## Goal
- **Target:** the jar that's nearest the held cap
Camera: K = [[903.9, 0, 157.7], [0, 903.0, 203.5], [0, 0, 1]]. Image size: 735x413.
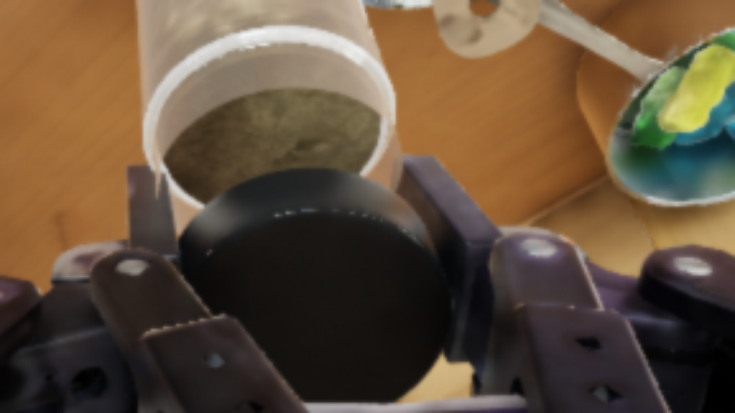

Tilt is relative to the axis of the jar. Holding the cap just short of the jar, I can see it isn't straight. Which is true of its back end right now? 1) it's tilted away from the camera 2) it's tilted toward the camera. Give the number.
2

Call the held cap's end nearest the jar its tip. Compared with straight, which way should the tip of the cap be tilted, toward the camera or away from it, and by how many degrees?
Toward the camera, 15.4°

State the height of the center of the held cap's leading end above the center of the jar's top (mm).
18.4 mm

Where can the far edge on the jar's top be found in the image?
[284, 213]

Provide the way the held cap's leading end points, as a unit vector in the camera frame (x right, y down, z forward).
[0.00, -0.52, 0.85]

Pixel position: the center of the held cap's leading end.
[299, 282]

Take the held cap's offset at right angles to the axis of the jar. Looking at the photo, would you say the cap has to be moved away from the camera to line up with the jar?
No

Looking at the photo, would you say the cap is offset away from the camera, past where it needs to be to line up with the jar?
Yes

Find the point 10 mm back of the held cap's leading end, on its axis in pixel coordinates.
[307, 320]

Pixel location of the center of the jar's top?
[270, 141]

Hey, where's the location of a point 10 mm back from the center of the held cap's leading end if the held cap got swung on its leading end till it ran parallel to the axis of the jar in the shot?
[309, 331]

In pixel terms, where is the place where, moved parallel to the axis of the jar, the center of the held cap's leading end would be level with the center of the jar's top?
[283, 202]
